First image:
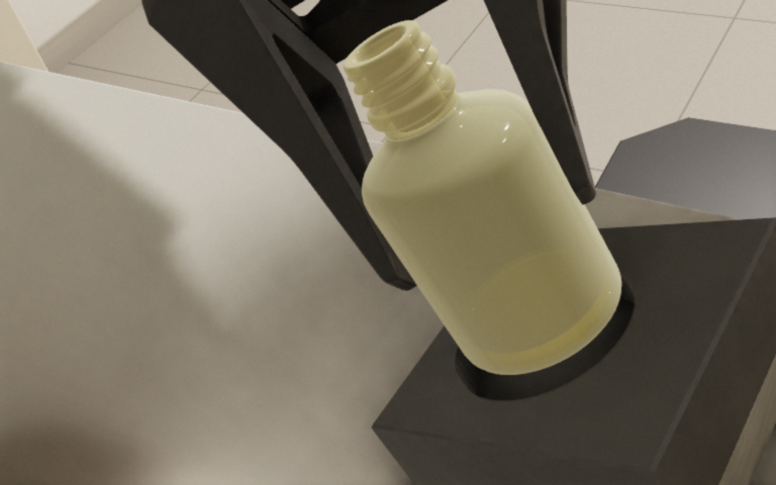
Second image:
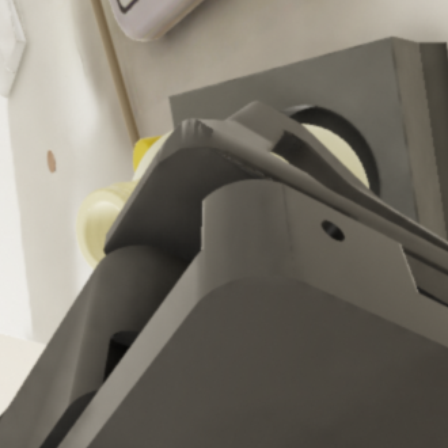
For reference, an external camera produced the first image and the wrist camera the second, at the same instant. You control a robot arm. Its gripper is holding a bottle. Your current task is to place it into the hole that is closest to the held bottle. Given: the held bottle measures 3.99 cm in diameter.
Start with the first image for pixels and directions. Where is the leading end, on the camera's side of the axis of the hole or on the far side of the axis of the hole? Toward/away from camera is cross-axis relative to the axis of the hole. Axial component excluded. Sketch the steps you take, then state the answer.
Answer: The first image: leading end at [542, 314], hole at [541, 327]
The second image: leading end at [306, 197], hole at [304, 186]
Let g be the gap along the axis, d the offset away from the first image's camera, and s the offset to the right in the first image
s ≈ 1.8 mm
In the first image it looks 2.5 mm out along the axis: 0.83 g + 0.56 d = 2.5
In the second image it looks 0.1 mm out along the axis: 0.49 g - 0.62 d + 0.61 s = 0.1
Solving: g = 1.3 mm, d = 2.6 mm
Answer: far side
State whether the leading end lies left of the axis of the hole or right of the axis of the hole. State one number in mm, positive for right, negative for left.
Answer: 1.8
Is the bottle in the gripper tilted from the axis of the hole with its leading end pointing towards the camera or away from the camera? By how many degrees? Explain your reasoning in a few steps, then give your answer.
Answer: If it were straight, the bottle would be seen about 56° from end-on
It's seen about 55° from end-on
Its back end leans 56 - 55 = 1° towards the camera, so its leading end points away from the camera
Answer: 1° away
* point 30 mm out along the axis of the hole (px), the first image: [480, 226]
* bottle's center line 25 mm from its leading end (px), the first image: [492, 232]
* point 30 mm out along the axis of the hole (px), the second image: [243, 198]
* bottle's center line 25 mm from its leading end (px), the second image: [255, 207]
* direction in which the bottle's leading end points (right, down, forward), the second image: [0.55, -0.12, 0.82]
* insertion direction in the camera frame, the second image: [0.54, -0.14, 0.83]
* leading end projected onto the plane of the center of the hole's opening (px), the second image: [308, 197]
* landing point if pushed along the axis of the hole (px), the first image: [544, 318]
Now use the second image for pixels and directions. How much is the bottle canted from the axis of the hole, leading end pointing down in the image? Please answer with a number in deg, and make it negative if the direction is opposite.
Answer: 1
